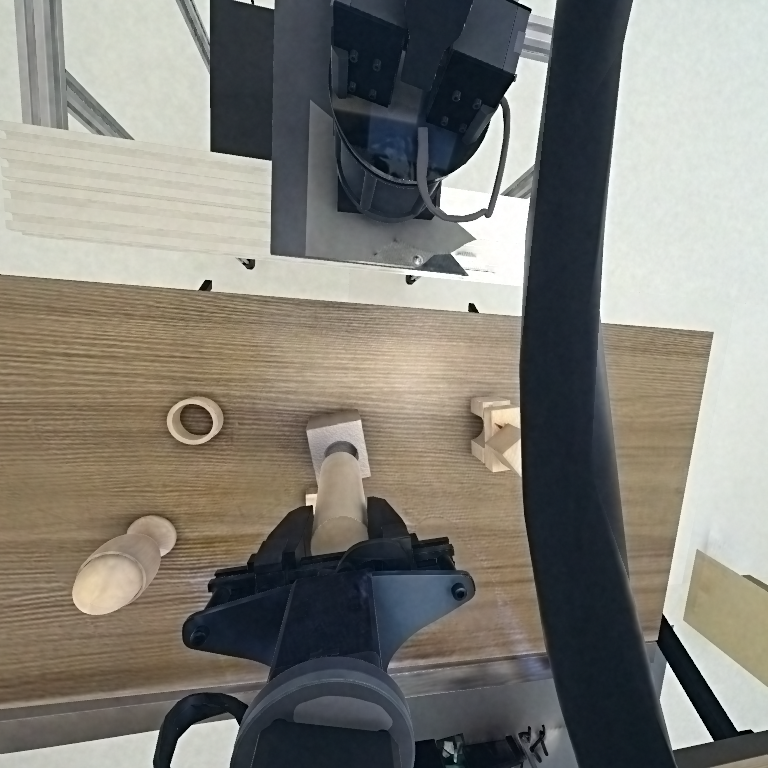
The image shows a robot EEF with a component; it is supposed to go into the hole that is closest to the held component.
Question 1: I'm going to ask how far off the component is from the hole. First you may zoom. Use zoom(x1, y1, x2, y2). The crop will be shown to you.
zoom(220, 390, 410, 580)
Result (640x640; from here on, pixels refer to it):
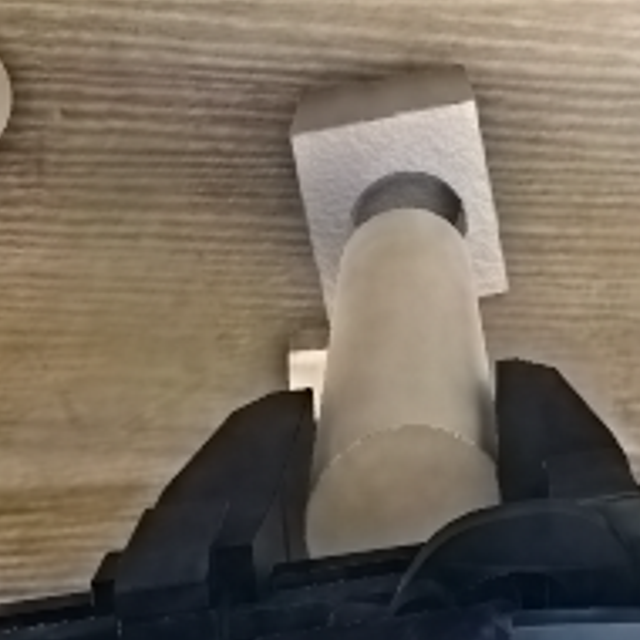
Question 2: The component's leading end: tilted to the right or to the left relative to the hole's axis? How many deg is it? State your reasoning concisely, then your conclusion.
Leading end at [405, 270]
50 mm back along its center line: [405, 381]
If it were straight, that would be at [412, 379]
The difference has a component of 6.6 px to the left
At about 5.57 px/mm, that's 6.6 / 5.57 = 1.2 mm
Its tail end leans asin(1.2 / 50) = 1° that way, so its leading end points to the right
So: Right, 1 deg
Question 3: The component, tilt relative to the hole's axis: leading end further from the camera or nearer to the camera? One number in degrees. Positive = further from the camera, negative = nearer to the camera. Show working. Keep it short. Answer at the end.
If it were straight, the component would be seen about 23° from end-on
It's seen about 23° from end-on
Its tail end leans 23 - 23 = 0°
So: 0
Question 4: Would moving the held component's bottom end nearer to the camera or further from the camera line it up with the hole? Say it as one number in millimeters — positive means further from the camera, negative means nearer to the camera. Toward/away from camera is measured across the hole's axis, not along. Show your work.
Leading end at [405, 270], hole at [407, 227]
Gap along the axis ≈ 33.4 mm
Pushed straight in, it lands at [402, 219]
Its miss has a component of 8.8 px nearer to the camera
Scale that way ≈ 3.71 px/mm
Offset = 8.8 / 3.71 = 2.4 mm
So: 2.4
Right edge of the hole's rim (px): [467, 221]
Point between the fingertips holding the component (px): [407, 438]
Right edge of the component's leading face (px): [471, 264]
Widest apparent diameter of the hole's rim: 120 px
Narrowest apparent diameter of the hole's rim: 112 px
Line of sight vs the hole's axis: 20 deg
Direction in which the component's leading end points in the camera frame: [-0.14, -0.14, 0.98]
